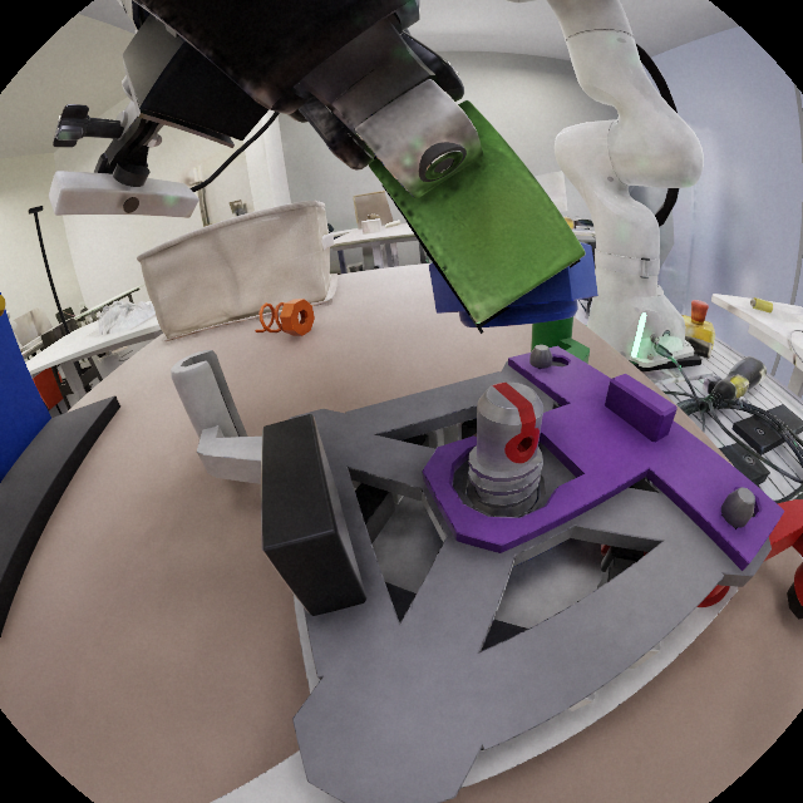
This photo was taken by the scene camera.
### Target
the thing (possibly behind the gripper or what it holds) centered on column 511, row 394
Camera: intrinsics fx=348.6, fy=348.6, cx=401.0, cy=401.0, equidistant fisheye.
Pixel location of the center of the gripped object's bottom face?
[519, 320]
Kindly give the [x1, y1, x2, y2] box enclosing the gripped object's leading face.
[461, 313, 579, 328]
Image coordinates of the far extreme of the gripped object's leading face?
[521, 315]
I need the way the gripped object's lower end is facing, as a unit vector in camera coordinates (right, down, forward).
[0.17, 0.95, 0.26]
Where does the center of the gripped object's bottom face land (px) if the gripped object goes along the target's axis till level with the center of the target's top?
[517, 378]
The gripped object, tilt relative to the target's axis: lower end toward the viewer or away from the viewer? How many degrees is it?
toward, 15°
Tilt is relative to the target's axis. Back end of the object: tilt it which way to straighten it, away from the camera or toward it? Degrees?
Toward the camera, 15°
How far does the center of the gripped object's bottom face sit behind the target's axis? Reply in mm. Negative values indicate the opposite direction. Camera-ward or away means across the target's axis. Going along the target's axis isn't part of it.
8.1
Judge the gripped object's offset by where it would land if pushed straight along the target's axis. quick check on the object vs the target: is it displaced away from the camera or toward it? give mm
away from the camera, 8.1 mm
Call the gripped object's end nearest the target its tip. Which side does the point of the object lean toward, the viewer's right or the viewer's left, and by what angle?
The viewer's right, 8°
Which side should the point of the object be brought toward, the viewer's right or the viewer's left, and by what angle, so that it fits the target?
The viewer's left, 8°
